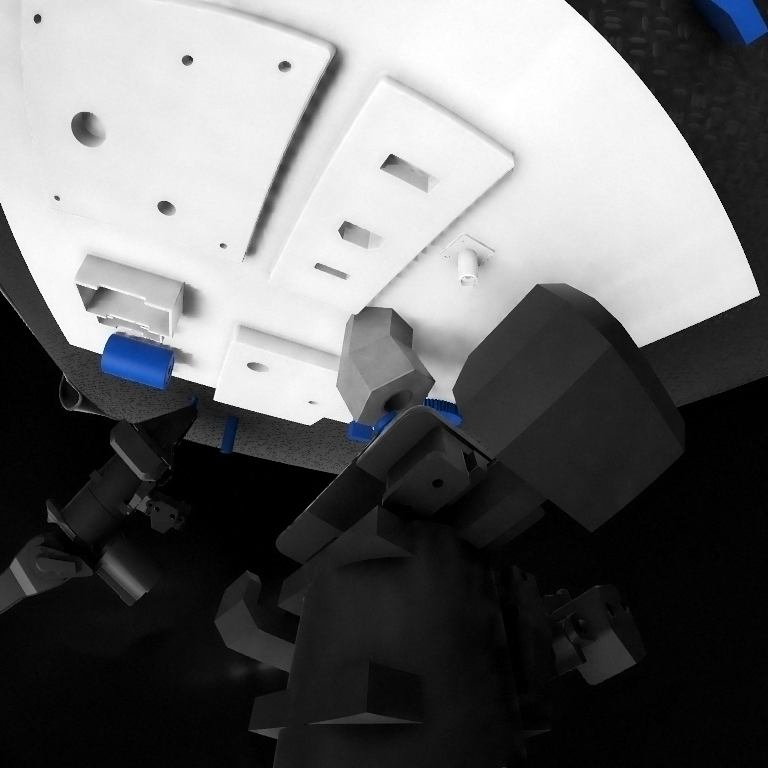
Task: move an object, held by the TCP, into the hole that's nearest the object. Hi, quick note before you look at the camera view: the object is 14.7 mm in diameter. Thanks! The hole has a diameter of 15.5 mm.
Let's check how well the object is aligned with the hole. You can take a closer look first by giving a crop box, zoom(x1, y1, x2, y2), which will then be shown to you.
zoom(320, 360, 450, 490)
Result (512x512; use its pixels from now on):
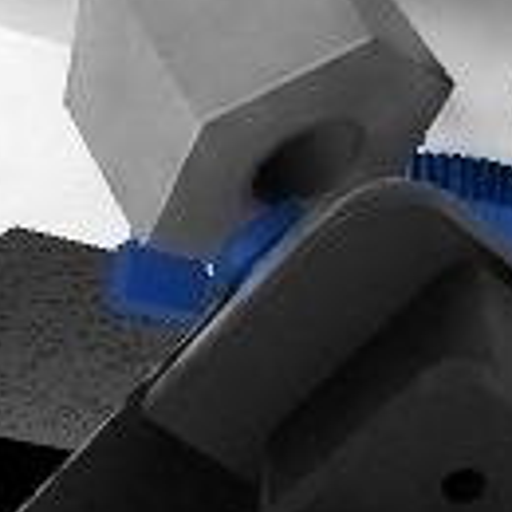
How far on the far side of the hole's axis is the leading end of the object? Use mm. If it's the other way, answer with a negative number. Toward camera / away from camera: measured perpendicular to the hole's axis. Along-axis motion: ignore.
-4.5
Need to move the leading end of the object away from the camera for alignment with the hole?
yes
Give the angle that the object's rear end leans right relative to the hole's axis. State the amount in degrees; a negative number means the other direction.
8
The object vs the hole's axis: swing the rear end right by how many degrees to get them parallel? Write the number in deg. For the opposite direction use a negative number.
-8
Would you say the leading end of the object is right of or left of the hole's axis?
left
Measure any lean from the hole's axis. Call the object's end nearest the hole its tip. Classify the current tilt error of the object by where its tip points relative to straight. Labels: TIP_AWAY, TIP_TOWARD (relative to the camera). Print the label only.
TIP_TOWARD
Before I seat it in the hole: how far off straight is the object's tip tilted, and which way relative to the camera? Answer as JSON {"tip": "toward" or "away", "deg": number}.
{"tip": "toward", "deg": 15}
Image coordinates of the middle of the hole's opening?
(303, 165)
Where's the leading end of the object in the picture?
(254, 233)
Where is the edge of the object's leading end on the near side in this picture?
(248, 222)
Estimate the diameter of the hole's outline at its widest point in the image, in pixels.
117
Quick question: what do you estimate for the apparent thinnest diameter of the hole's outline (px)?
56
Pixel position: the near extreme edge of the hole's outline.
(289, 140)
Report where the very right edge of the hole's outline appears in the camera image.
(353, 134)
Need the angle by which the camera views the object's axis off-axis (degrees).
78
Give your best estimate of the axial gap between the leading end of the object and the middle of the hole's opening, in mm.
7.1
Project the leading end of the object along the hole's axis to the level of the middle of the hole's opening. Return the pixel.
(229, 192)
